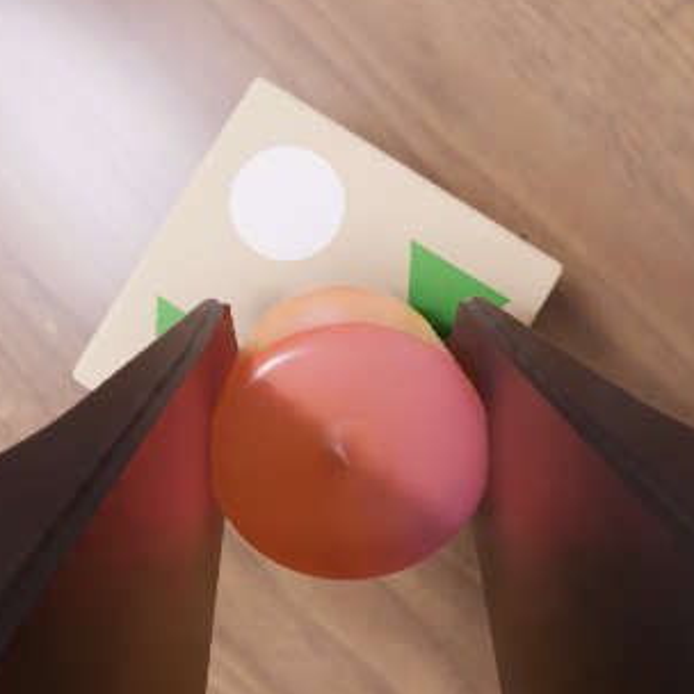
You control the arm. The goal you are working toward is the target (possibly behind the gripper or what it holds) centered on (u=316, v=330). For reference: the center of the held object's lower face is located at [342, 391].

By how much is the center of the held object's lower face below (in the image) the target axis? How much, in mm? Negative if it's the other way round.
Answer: +7
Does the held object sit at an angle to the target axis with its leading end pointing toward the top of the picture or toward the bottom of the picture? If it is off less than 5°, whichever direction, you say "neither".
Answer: neither
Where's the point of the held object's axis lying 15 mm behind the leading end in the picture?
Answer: [346, 429]
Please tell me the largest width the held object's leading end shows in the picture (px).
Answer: 218
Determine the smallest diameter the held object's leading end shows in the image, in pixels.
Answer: 204
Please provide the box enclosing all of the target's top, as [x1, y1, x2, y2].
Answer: [66, 70, 569, 561]
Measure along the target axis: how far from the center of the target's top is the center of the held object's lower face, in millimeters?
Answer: Can't tell exactly when looking along the axis: probably 0 to 6 mm. A side view would help.
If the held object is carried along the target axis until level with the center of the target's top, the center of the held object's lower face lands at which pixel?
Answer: [341, 382]
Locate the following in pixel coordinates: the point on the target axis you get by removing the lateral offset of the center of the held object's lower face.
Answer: [316, 337]
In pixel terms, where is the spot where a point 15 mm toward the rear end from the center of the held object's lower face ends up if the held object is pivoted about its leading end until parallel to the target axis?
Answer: [347, 426]
